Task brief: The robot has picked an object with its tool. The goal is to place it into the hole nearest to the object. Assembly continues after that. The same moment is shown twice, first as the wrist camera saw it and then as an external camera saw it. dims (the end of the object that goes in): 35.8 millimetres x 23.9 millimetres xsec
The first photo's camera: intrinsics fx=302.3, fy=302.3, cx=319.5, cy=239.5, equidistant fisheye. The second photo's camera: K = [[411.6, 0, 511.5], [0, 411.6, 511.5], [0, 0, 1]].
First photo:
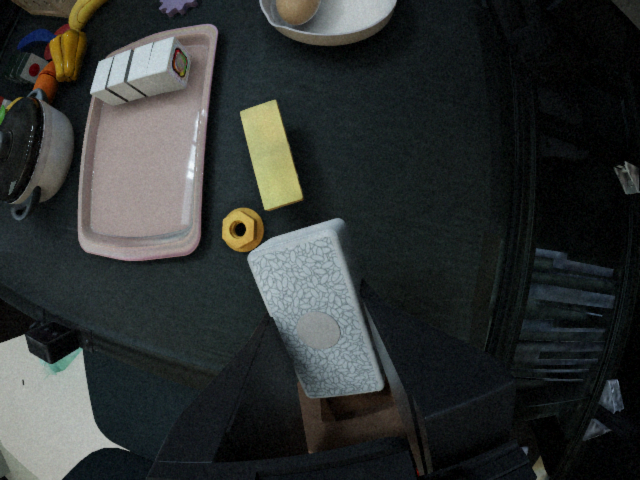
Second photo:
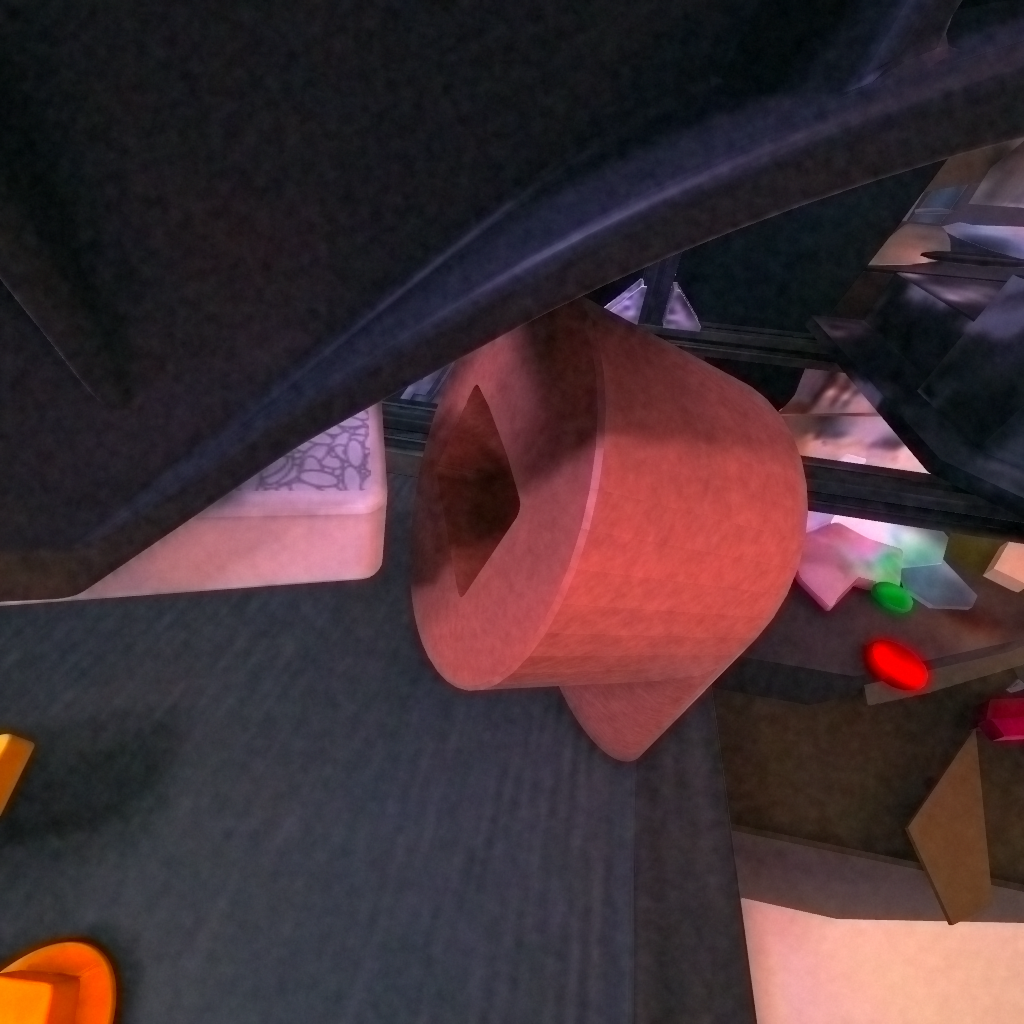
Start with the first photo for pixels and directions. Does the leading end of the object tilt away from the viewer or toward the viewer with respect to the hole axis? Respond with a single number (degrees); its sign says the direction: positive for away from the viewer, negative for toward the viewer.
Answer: -13.9
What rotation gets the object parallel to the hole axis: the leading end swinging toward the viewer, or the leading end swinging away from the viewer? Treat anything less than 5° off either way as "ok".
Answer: away
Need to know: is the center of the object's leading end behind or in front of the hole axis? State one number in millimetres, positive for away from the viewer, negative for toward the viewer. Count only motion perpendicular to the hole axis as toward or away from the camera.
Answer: -1.7
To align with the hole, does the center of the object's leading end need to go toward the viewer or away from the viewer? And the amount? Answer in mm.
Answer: away, 1.7 mm
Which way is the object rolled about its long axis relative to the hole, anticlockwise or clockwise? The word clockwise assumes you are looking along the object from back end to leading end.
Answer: clockwise
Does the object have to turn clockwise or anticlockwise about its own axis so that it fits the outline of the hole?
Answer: anticlockwise
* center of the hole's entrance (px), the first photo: (355, 396)
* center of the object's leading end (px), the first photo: (348, 380)
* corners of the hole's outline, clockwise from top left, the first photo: (319, 386), (386, 369), (396, 407), (321, 424)
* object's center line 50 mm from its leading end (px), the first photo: (313, 285)
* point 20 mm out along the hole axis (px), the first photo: (346, 374)
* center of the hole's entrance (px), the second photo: (469, 482)
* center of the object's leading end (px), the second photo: (380, 453)
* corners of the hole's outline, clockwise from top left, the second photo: (478, 377), (525, 504), (459, 601), (435, 469)
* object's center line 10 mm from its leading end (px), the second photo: (314, 452)
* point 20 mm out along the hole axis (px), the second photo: (359, 458)
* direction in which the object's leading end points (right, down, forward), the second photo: [0.94, -0.03, 0.35]
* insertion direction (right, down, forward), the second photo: [0.86, 0.16, 0.48]
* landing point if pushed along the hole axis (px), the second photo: (472, 474)
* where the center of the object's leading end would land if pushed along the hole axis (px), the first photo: (356, 399)
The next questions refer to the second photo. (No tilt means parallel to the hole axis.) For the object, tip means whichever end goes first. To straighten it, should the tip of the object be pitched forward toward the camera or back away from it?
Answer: The tip should be pitched back away from the camera.
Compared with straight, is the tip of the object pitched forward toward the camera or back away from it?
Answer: The tip is pitched forward toward the camera.
